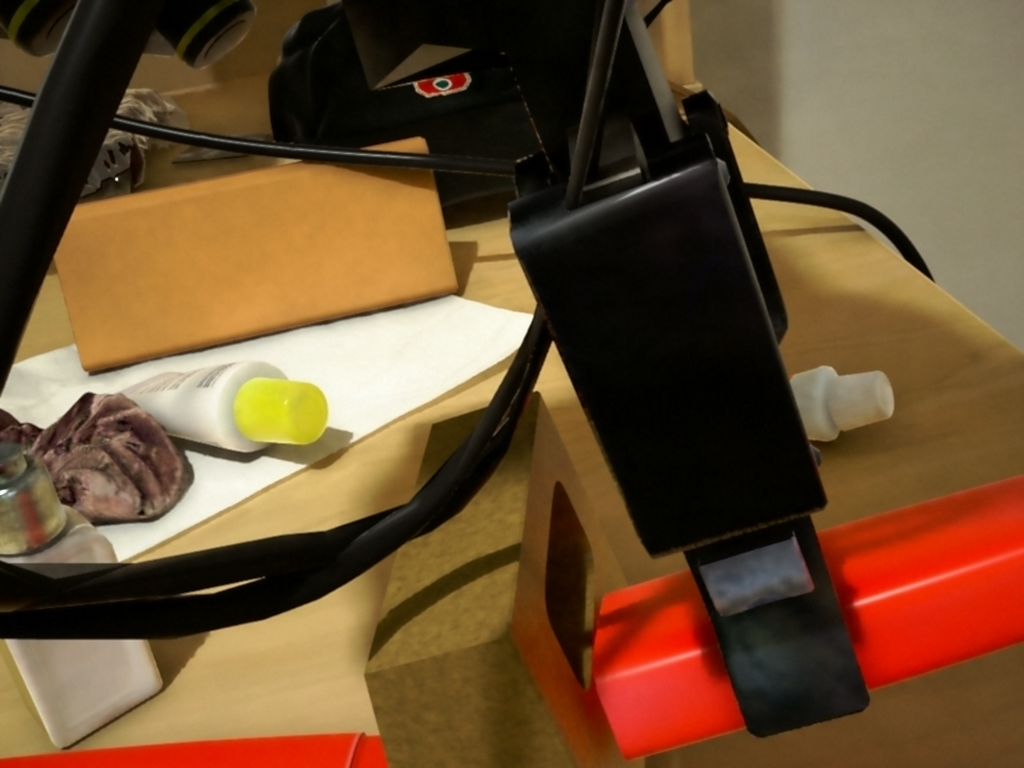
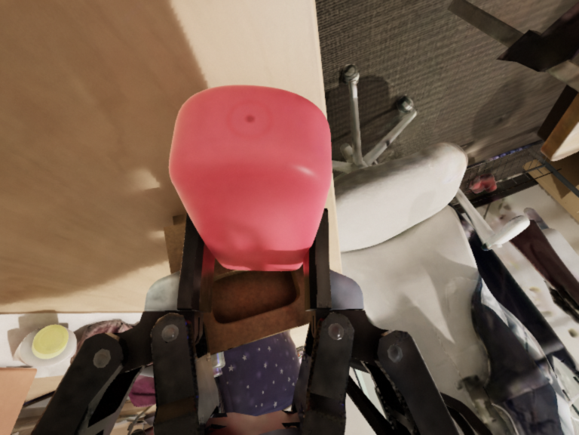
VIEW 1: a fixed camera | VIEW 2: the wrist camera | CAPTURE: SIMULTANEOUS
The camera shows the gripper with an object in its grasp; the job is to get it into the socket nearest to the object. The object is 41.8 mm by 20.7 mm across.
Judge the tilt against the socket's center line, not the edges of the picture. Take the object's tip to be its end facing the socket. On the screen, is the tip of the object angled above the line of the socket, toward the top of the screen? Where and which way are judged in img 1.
No
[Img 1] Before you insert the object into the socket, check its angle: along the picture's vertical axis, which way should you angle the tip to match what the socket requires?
Up
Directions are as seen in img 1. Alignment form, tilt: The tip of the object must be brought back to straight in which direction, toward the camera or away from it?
The tip must be brought back 2° away from the camera.
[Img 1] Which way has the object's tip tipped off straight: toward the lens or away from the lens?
Toward the lens, by 2°.
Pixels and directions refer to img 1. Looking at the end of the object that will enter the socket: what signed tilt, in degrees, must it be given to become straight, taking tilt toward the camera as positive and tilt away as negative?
-2°
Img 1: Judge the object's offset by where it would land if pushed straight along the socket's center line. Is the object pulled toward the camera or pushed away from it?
pushed
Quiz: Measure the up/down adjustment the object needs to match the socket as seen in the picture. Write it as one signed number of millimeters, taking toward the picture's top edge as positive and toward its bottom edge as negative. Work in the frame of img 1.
+19.3 mm
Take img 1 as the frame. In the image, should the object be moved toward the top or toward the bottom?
Top
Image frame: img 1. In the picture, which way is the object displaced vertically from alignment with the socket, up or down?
Down
